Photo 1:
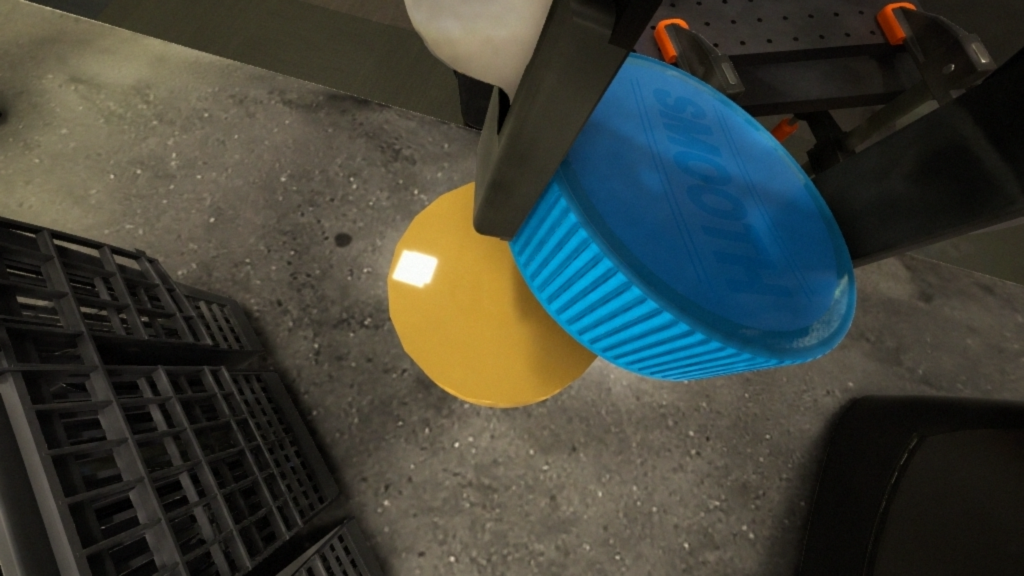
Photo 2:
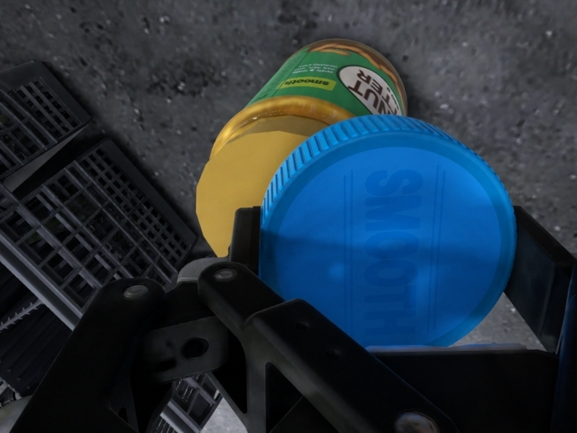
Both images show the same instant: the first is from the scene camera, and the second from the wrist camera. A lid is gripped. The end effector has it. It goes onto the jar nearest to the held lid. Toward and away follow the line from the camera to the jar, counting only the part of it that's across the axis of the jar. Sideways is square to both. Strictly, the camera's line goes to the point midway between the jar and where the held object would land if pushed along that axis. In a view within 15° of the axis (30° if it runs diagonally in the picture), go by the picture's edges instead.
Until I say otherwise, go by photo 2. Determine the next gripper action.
Tilt the lid's rear end 12° to the left and 14° further from the camera, pivoting on its leading end. Shift the lid 29.3 mm to the left and 17.2 mm further from the camera. Then slide it straight on.
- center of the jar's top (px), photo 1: [505, 279]
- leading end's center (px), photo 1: [638, 233]
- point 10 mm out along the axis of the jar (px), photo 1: [506, 268]
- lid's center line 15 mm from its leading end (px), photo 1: [686, 192]
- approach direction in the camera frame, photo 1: [-0.04, 0.26, 0.97]
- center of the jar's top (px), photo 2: [283, 219]
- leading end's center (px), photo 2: [374, 229]
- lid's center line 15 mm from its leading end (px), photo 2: [384, 249]
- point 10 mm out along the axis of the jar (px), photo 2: [276, 234]
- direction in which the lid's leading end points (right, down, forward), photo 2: [-0.03, -0.36, 0.93]
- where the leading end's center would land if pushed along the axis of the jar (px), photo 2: [378, 207]
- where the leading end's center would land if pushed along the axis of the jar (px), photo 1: [616, 253]
